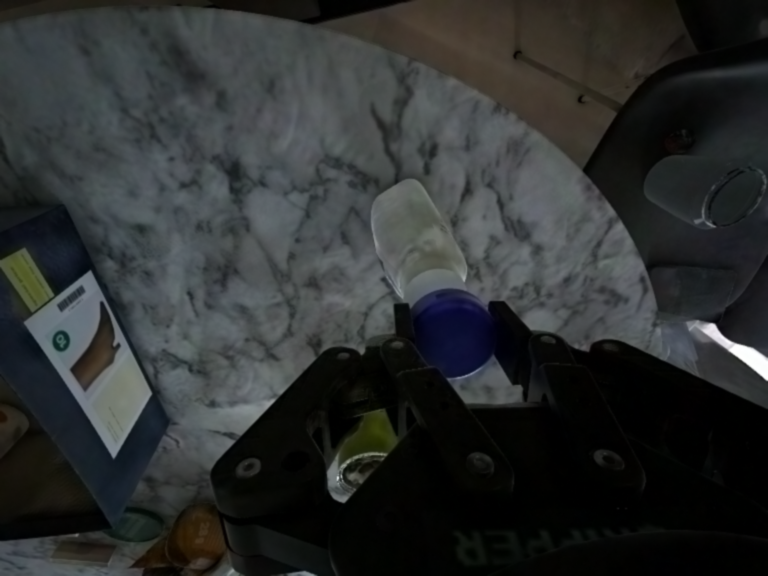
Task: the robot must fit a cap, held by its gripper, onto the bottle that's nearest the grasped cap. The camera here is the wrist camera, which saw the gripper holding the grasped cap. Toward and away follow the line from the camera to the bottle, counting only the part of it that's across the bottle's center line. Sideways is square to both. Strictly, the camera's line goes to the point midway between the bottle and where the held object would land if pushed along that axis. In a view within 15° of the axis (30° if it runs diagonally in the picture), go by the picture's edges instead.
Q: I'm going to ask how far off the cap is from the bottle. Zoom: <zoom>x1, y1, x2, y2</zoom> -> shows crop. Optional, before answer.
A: <zoom>330, 210, 530, 410</zoom>
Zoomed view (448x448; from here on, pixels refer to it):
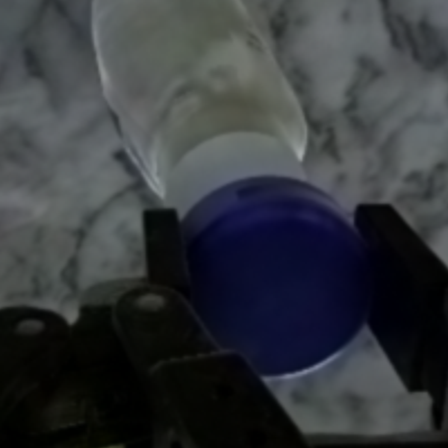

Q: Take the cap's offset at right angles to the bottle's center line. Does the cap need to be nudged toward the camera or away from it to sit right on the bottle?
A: Away from it

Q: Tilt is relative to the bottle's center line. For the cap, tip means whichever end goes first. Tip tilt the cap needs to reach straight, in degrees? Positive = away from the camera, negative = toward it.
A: -10°
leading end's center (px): [261, 259]
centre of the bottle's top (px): [235, 194]
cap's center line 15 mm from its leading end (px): [274, 294]
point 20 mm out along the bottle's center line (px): [252, 239]
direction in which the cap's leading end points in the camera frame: [-0.01, -0.37, 0.93]
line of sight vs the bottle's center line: 34 degrees
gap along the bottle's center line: 35 mm
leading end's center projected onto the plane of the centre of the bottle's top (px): [230, 176]
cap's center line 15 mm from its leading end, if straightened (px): [278, 304]
